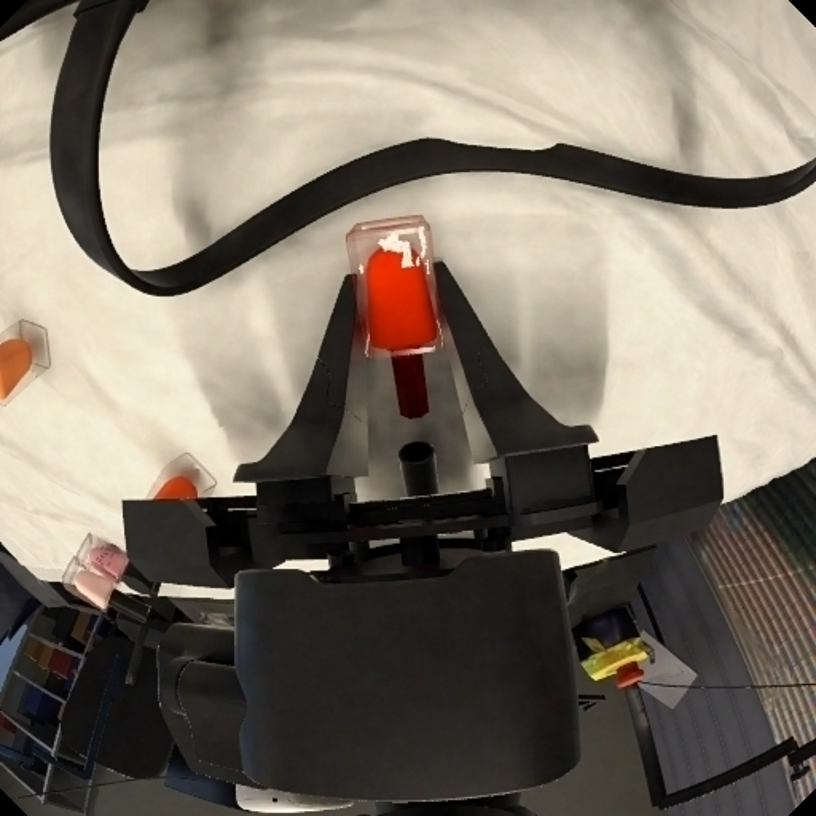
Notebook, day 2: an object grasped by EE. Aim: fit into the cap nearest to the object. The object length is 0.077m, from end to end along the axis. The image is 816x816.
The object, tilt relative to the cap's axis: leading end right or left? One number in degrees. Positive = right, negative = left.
0
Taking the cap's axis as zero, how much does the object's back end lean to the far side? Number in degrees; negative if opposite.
-1
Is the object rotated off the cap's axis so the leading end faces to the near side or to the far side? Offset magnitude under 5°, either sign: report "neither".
neither
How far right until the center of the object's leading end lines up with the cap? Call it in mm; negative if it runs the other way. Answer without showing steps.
-1.9
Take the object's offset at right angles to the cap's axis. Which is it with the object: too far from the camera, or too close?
Too close to the camera, 2.0 mm.
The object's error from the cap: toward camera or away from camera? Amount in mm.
Toward camera, 2.0 mm.
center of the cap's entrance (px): (416, 452)
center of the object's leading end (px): (414, 410)
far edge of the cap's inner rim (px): (415, 442)
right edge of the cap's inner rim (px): (431, 449)
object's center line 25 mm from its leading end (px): (407, 356)
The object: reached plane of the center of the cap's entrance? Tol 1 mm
no
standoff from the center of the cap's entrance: 24.5 mm
